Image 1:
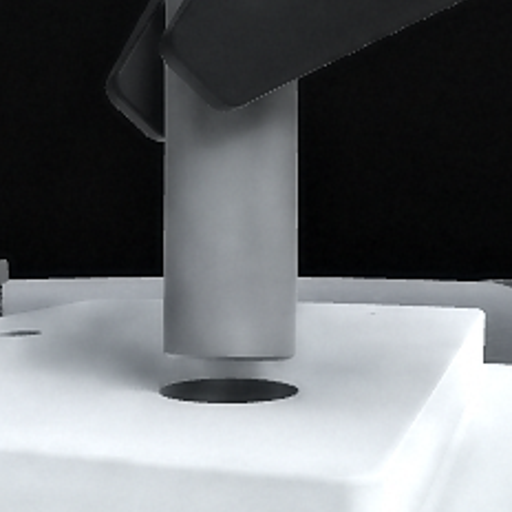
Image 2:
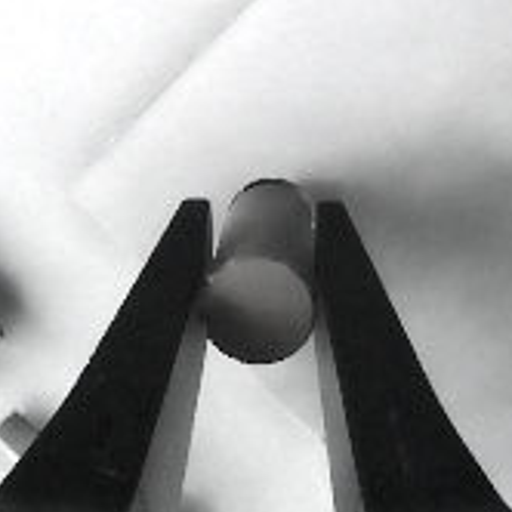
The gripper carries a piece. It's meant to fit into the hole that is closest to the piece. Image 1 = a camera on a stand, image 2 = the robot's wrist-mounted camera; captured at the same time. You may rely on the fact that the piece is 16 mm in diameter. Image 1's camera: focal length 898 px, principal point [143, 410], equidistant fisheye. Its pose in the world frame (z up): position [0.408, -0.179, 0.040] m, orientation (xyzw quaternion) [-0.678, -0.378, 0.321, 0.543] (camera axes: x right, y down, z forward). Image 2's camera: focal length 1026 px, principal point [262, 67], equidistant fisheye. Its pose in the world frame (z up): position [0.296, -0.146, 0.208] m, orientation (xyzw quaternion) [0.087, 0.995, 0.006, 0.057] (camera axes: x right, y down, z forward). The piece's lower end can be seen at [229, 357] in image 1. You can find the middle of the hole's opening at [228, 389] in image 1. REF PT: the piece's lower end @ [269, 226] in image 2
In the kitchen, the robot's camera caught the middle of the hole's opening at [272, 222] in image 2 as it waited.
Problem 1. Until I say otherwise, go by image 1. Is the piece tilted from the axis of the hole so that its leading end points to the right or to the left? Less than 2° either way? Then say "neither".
neither
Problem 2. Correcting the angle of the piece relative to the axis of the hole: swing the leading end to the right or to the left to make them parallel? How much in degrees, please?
Right, 1.5°
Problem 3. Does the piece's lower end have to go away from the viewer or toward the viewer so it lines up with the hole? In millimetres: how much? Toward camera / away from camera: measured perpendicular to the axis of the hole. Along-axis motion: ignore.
0 mm
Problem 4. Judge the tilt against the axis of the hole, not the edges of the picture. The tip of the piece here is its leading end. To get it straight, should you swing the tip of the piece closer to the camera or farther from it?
farther
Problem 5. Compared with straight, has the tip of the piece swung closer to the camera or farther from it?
closer
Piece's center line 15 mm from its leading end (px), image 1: [230, 232]
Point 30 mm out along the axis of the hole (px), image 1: [224, 139]
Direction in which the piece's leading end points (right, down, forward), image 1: [-0.01, 0.99, 0.12]
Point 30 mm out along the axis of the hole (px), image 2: [253, 254]
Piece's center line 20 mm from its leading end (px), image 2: [265, 255]
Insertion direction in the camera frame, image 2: [0.11, -0.02, 0.99]
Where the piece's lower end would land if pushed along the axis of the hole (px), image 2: [272, 222]
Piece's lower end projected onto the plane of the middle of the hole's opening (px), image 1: [229, 389]
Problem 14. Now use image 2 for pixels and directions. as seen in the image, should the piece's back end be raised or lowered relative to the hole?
it should be raised.
